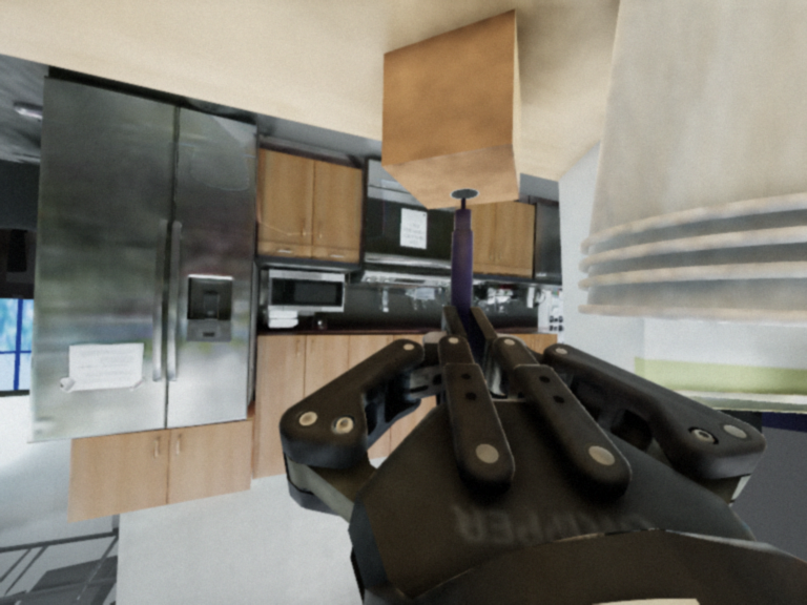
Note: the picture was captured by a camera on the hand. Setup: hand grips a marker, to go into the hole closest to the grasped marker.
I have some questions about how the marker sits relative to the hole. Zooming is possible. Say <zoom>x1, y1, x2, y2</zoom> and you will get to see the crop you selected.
<zoom>400, 180, 510, 290</zoom>
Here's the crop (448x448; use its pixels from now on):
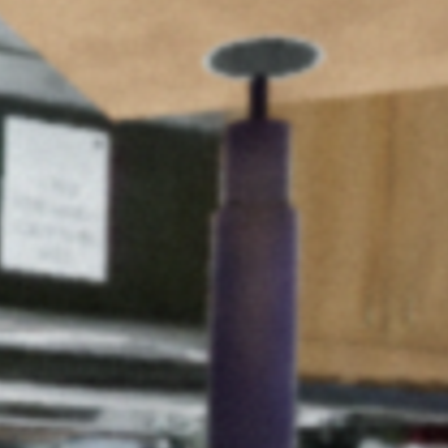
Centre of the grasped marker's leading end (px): (258, 73)
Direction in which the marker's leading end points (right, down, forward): [0.03, -1.00, 0.02]
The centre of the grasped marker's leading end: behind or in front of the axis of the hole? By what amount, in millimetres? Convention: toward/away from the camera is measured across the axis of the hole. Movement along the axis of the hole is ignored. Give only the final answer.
Behind, 3.3 mm
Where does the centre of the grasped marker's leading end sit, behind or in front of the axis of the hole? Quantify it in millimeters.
Behind, 3.3 mm
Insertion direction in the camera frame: [0.02, -1.00, 0.00]
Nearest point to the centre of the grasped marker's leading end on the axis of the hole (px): (262, 65)
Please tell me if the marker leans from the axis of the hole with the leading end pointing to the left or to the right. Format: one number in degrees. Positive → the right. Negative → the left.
0
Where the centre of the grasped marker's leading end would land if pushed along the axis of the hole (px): (259, 68)
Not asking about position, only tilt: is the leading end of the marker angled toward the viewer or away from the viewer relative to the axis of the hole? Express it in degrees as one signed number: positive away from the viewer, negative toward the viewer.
+1
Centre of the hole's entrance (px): (262, 59)
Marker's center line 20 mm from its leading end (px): (255, 220)
